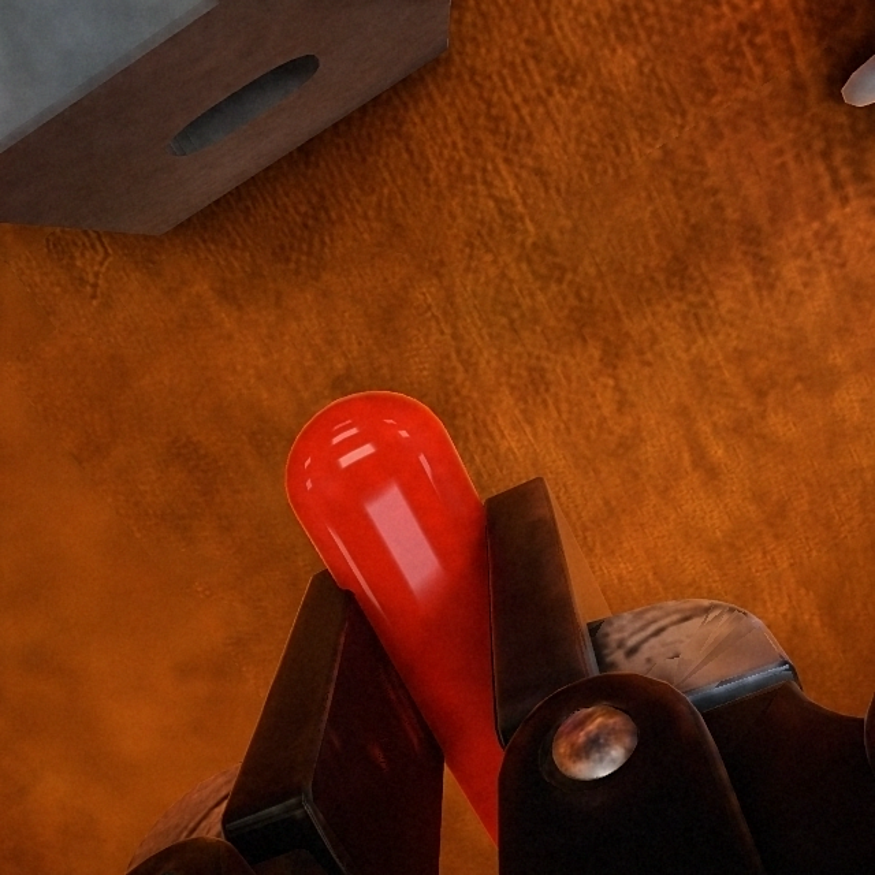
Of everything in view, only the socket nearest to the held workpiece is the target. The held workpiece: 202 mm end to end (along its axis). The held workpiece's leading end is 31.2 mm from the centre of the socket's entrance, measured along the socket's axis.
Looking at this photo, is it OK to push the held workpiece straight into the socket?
No. Swing the held workpiece's tail end 4° right, pivoting on its leading end. Shift the held workpiece 8 mm right and 10 mm farther from the camera. Then push it straight in.
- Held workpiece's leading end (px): [334, 402]
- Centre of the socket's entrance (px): [243, 107]
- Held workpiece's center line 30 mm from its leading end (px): [463, 640]
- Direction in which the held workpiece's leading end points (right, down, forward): [-0.45, -0.87, -0.21]
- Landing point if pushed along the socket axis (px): [156, 123]
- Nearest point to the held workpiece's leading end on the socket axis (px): [395, 356]
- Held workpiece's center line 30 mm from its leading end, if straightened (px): [480, 631]
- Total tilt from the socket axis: 4°
